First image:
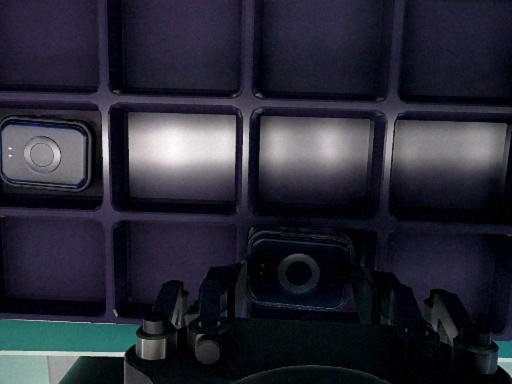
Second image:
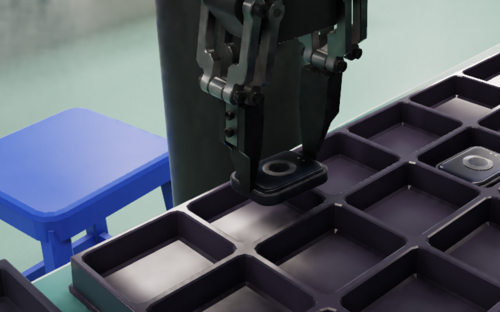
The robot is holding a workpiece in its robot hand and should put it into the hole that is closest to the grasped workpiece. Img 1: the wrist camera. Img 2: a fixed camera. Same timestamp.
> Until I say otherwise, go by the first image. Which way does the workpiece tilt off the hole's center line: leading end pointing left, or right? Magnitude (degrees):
1° right

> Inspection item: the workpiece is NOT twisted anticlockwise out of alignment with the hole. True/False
True

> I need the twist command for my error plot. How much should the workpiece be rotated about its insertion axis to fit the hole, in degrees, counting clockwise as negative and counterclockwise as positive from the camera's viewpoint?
3°

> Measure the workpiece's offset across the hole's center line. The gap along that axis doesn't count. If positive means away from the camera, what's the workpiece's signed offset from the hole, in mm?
-13.4 mm

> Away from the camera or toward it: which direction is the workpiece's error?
Toward the camera.

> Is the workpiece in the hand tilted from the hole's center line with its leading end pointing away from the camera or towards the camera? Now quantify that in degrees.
2° towards
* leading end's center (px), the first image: [297, 265]
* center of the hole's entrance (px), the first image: [310, 278]
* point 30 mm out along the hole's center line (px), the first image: [315, 300]
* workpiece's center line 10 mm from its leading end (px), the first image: [298, 273]
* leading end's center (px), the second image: [279, 183]
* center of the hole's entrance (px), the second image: [256, 202]
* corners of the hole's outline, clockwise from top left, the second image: [182, 206], [265, 166], [329, 198], [245, 245]
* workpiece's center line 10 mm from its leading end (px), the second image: [279, 168]
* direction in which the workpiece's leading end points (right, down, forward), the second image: [0.04, 0.89, 0.44]
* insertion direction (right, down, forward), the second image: [0.03, 0.88, 0.48]
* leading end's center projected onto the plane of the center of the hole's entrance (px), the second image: [279, 205]
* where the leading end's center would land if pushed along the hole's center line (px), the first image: [296, 255]

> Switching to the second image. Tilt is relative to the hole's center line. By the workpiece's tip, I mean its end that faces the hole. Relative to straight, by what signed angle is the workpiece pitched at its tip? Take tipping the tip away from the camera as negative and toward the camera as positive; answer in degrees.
+2°

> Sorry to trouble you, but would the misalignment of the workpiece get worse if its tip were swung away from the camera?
No
